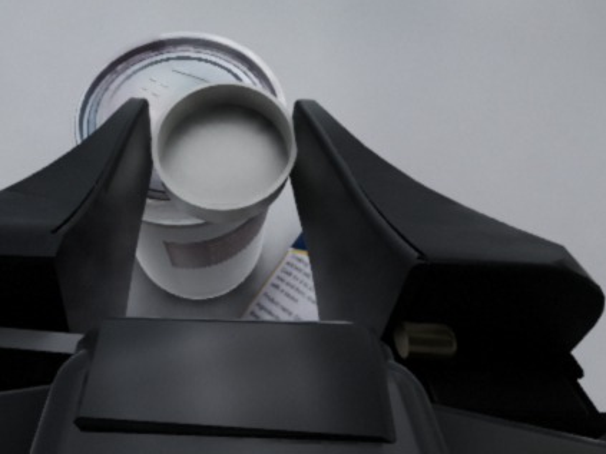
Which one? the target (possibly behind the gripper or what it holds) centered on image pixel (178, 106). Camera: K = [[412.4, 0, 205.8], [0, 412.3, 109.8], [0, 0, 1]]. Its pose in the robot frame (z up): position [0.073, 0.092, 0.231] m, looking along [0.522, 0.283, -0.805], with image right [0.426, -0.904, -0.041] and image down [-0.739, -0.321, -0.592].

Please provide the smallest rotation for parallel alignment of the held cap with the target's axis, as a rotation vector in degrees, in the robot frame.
[-1, 0, 0]

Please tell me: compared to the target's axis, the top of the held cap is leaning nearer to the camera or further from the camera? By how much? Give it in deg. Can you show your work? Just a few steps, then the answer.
If it were straight, the held cap would be seen about 30° from end-on
It's seen about 29° from end-on
Its top leans 30 - 29 = 1° nearer to the camera, so its leading end points further from the camera
Answer: nearer, 1 degree

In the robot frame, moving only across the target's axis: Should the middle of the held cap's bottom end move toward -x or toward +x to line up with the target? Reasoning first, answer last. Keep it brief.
Move to the right ≈ -12.5 mm, along [0.51, -0.86, 0.00]
Move further from the camera ≈ 26.9 mm, along [0.86, 0.51, 0.00]
x: -12.5 × 0.51 + 26.9 × 0.86 = 16.8 mm
Answer: +x

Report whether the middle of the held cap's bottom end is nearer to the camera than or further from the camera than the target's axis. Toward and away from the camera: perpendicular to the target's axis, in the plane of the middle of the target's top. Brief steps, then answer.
Leading end at (224, 159), target at (178, 106)
Gap along the axis ≈ 8.3 mm
Pushed straight on, it lands at (224, 172)
Its miss has a component of 70.5 px nearer to the camera
Scale that way ≈ 2.62 px/mm
Offset = 70.5 / 2.62 = 26.9 mm
Answer: nearer

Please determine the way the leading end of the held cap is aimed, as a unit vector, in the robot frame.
[0.00, 0.01, -1.00]

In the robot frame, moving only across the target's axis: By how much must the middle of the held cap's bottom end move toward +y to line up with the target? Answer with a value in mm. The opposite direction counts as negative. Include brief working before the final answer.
Move to the right ≈ -12.5 mm, along [0.51, -0.86, 0.00]
Move further from the camera ≈ 26.9 mm, along [0.86, 0.51, 0.00]
y: -12.5 × -0.86 + 26.9 × 0.51 = 24.5 mm
Answer: 24.5

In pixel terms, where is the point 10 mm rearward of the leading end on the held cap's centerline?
(224, 140)

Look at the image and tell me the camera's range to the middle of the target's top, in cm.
14.1 cm

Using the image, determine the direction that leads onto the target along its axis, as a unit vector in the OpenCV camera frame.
[0.04, 0.59, 0.80]

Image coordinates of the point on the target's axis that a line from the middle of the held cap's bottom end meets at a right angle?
(176, 91)
